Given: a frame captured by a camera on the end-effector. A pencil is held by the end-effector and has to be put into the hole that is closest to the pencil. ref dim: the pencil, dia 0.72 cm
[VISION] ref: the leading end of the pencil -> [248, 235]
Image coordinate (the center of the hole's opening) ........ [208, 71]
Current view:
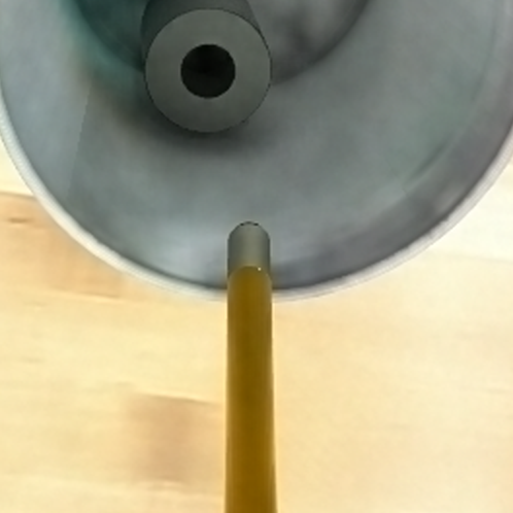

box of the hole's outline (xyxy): [180, 44, 235, 98]
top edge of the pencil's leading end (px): [249, 220]
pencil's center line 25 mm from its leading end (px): [249, 320]
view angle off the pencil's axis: 32 degrees
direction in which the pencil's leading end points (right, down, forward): [0.02, -0.54, 0.84]
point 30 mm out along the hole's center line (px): [217, 107]
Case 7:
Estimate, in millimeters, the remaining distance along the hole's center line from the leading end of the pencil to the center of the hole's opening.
Unclear when looking along the axis: probably 73 to 107 mm. A look from the side would help.
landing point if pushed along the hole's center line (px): [217, 109]
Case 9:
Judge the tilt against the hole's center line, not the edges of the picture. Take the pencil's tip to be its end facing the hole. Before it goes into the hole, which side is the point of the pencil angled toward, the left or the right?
It's angled toward the right.
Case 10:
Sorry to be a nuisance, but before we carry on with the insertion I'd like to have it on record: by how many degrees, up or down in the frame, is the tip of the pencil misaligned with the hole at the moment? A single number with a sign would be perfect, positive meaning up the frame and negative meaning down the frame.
+12°
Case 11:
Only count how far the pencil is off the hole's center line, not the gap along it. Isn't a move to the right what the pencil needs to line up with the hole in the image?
No
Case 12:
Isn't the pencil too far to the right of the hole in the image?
Yes
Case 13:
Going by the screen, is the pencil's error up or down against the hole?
The error is down on the screen.
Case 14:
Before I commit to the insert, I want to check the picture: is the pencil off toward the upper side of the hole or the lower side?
It's off toward the lower side in the picture.
